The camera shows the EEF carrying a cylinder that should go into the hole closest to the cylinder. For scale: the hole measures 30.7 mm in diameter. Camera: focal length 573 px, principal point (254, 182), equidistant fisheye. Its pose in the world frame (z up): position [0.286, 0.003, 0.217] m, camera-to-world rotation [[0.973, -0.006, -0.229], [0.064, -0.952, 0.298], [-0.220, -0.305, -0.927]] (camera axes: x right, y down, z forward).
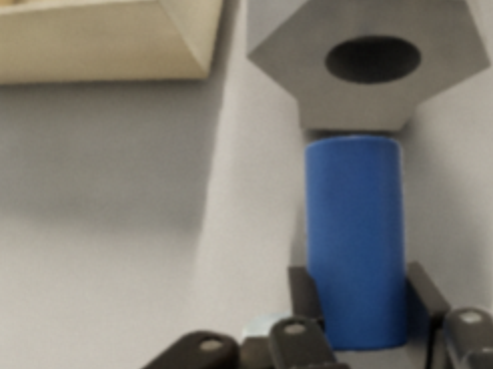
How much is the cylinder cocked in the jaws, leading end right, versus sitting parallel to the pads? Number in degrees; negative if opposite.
0.9

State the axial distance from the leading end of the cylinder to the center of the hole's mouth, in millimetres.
29 mm

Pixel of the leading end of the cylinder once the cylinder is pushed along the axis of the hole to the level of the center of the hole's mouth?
(348, 59)

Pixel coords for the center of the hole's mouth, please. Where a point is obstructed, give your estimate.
(373, 61)

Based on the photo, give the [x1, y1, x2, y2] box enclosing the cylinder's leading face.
[303, 134, 401, 156]

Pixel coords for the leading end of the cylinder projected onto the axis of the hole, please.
(379, 147)

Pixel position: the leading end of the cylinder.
(352, 146)

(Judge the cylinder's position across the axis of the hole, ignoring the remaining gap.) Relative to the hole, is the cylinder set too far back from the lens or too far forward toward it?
Too far forward toward the lens, 2 mm.

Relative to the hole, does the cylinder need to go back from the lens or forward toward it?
Back from the lens, 2 mm.

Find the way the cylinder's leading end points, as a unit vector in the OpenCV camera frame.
[-0.01, -0.99, 0.16]

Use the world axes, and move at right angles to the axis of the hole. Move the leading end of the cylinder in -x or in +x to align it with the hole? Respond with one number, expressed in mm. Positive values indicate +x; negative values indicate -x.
8

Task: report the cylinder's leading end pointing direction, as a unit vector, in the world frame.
[-0.04, 0.99, 0.15]

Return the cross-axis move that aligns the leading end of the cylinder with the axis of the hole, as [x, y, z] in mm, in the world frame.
[7.8, 0.4, -2.1]

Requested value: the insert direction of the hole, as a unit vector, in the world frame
[-0.05, 1.00, 0.00]

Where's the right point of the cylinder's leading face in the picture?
(401, 144)

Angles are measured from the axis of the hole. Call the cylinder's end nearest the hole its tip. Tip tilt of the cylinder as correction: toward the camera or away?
As correction, the tip should be tilted 8.8° away from the camera.

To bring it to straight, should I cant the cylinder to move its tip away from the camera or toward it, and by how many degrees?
Tip away from the camera, 8.8°

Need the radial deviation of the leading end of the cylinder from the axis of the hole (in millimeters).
8 mm
